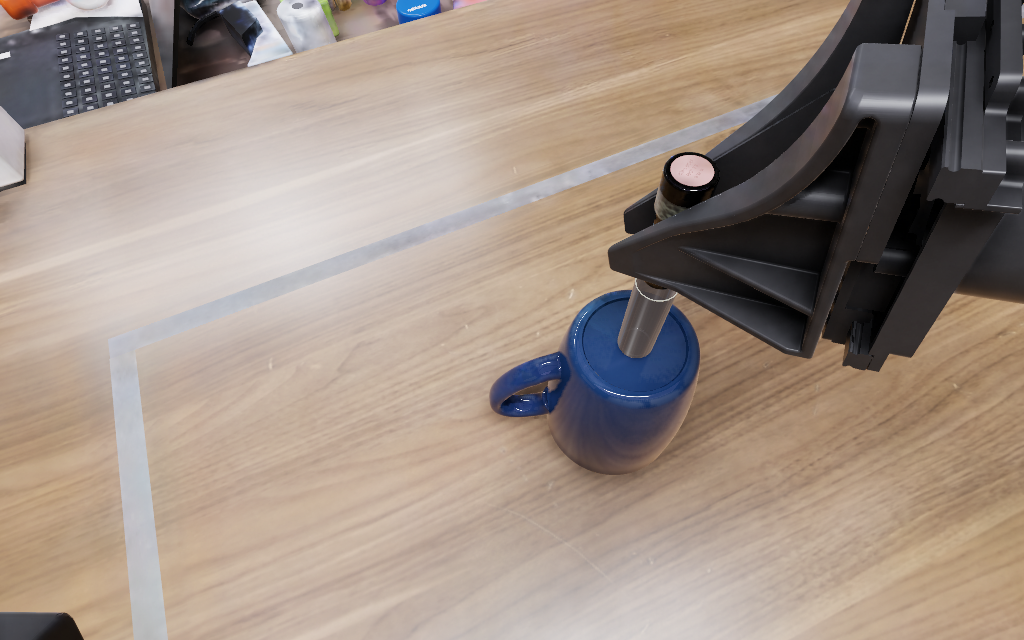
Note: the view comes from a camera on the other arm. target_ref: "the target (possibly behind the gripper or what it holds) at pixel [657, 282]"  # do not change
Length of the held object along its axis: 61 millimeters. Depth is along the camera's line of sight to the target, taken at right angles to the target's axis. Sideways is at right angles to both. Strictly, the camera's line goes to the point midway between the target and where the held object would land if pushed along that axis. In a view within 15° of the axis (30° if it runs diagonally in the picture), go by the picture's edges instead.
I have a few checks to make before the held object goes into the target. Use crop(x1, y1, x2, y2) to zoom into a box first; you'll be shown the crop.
crop(590, 170, 760, 340)
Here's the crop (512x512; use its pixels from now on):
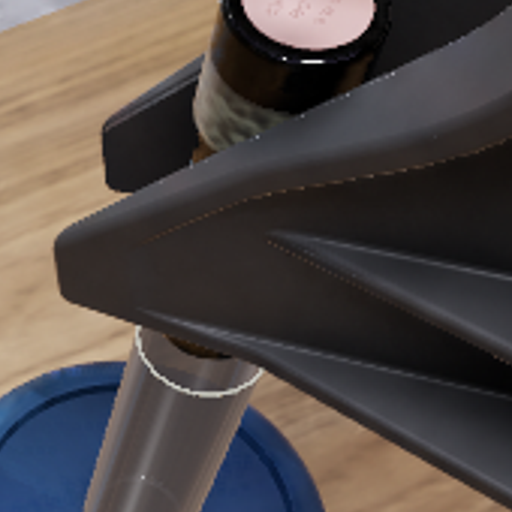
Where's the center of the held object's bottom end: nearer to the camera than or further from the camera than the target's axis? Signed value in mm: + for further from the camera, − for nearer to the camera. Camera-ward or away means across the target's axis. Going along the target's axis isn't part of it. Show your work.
Leading end at [210, 314], target at [203, 338]
Gap along the axis ≈ 2.9 mm
Pushed straight in, it lands at [206, 326]
Its miss has a component of 12.6 px further from the camera
Scale that way ≈ 5.79 px/mm
Offset = 12.6 / 5.79 = 2.2 mm
So: 2.2
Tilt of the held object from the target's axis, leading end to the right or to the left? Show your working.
Leading end at [210, 314]
50 mm back along its center line: [287, 67]
If it were straight, that would be at [300, 72]
The difference has a component of 14.2 px to the left
At about 8.86 px/mm, that's 14.2 / 8.86 = 1.6 mm
Its top leans asin(1.6 / 50) = 2° that way, so its leading end points to the right
So: right
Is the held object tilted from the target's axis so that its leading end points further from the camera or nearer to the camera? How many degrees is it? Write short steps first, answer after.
Leading end at [210, 314]
50 mm back along its center line: [287, 67]
If it were straight, that would be at [300, 72]
The difference has a component of 1.6 px further from the camera
At about 6.5 px/mm, that's 1.6 / 6.5 = 0.2 mm
Its top leans asin(0.2 / 50) = 0° that way
So: 0°
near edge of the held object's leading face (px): [194, 358]
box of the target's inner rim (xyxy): [140, 286, 266, 392]
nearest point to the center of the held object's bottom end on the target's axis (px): [207, 327]
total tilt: 2°
